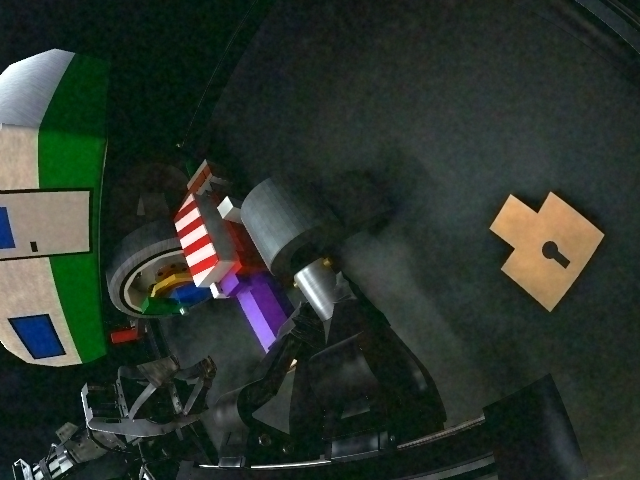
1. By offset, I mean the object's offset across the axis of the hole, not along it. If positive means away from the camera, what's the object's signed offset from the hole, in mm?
-2.2 mm
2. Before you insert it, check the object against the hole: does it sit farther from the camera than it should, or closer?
Closer
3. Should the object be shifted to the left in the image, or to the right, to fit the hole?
It should be shifted to the right.
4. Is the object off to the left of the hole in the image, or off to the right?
It's off to the left.
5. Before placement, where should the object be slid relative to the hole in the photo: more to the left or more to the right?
It should be slid more to the right.
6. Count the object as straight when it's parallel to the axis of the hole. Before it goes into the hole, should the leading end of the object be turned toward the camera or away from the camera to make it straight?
away
